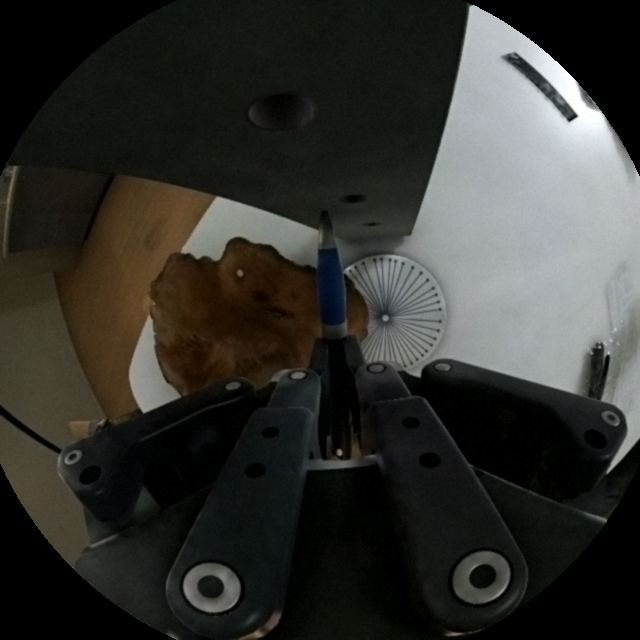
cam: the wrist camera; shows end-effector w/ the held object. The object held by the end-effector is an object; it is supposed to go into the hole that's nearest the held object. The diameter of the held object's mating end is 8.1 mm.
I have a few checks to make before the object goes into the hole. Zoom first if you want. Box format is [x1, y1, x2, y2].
[260, 180, 390, 310]
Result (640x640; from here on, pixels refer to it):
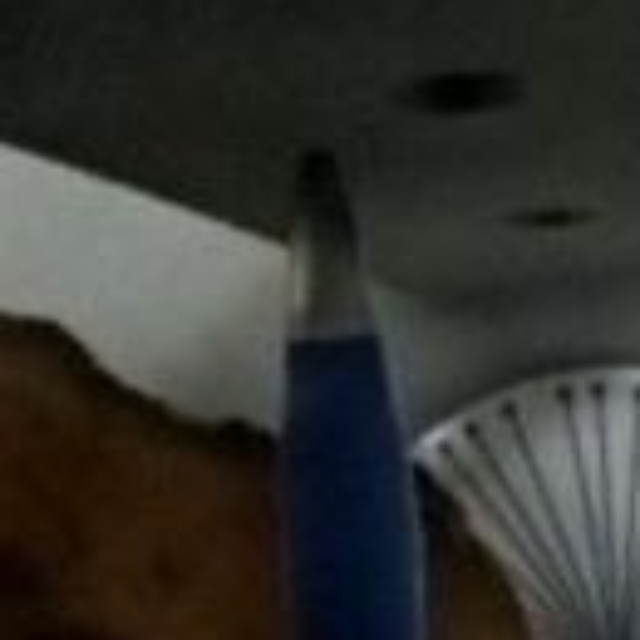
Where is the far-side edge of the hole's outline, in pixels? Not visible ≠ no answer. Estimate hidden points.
(460, 111)
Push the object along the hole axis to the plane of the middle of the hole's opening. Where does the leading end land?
(314, 134)
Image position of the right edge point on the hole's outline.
(528, 91)
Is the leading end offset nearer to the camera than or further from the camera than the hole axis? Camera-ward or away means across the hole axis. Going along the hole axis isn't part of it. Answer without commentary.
Further
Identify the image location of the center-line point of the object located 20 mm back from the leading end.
(338, 398)
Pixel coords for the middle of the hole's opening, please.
(462, 93)
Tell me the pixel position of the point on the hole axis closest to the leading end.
(464, 112)
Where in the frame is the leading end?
(316, 150)
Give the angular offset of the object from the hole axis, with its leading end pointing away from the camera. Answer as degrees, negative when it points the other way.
-6.9
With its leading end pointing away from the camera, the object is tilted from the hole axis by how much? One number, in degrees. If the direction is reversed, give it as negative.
-6.9
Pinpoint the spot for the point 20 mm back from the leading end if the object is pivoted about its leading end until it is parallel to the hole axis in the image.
(335, 399)
